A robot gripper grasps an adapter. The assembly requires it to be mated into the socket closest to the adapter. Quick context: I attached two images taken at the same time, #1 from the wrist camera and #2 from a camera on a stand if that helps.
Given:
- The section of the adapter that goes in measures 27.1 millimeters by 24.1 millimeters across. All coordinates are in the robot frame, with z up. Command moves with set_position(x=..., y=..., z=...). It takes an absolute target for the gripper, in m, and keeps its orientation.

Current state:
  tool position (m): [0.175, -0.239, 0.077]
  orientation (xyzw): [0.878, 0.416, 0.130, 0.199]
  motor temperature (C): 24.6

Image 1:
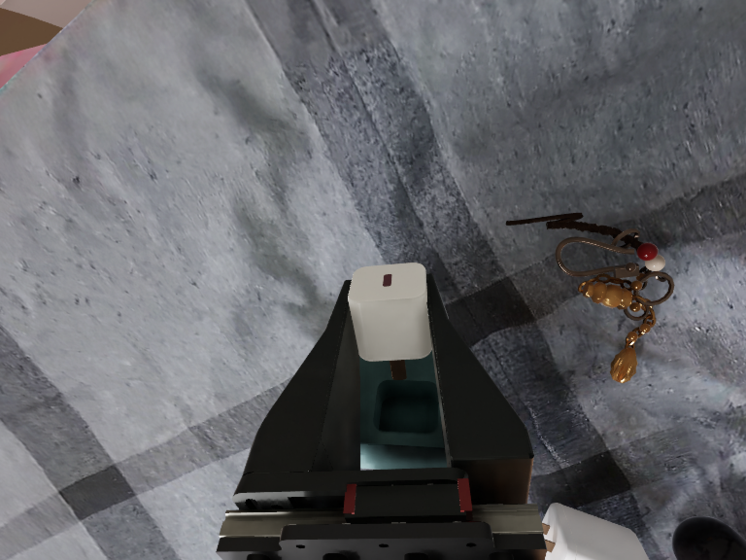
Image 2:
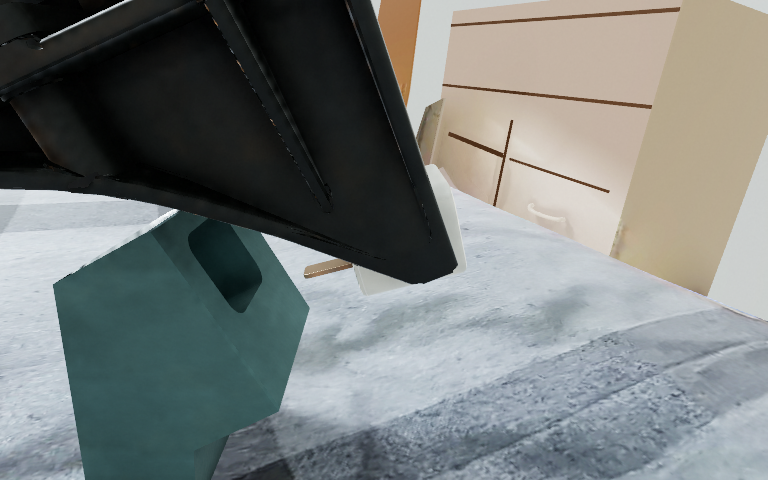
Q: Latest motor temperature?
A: 24.6 C
